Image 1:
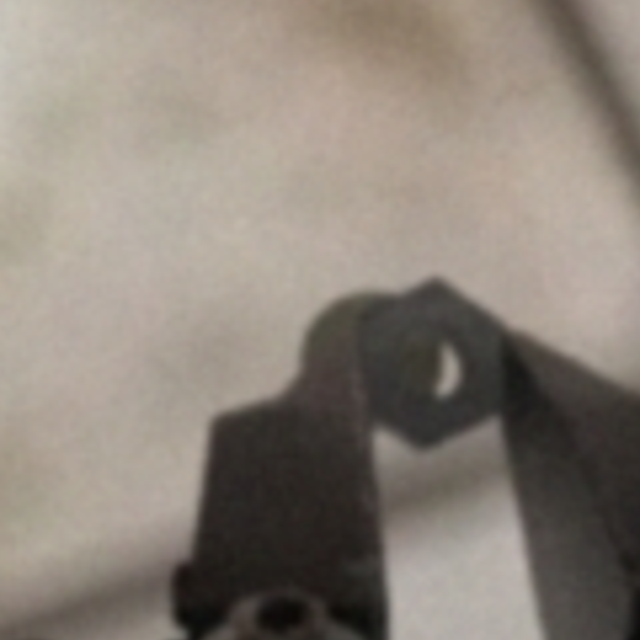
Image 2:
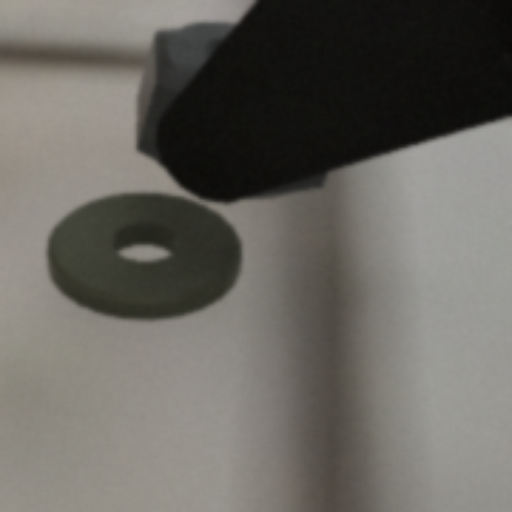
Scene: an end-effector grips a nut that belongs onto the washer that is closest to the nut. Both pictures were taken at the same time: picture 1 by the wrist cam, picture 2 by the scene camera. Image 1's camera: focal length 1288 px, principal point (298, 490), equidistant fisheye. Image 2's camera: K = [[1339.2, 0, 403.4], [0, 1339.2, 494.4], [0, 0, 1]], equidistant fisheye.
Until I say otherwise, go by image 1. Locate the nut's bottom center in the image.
(425, 372)

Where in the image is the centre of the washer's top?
(372, 356)

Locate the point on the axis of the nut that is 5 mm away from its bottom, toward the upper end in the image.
(429, 365)

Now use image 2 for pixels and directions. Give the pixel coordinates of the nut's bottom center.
(225, 149)

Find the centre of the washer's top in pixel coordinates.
(144, 241)

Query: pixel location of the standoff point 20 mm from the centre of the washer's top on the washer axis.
(154, 16)

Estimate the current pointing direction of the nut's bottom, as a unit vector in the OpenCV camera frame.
[-0.34, 0.68, 0.65]

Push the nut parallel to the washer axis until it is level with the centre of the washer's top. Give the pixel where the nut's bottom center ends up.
(219, 221)

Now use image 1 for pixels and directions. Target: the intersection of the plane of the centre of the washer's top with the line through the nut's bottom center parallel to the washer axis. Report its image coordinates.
(423, 393)

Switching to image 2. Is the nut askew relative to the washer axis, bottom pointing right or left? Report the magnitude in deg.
left, 11.6°

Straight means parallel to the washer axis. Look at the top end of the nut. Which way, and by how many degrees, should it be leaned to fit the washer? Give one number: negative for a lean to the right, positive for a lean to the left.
+11.6°

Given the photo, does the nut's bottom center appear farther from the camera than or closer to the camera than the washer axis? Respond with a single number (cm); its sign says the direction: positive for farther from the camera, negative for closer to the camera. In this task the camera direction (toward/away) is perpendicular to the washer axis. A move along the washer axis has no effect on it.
0.35
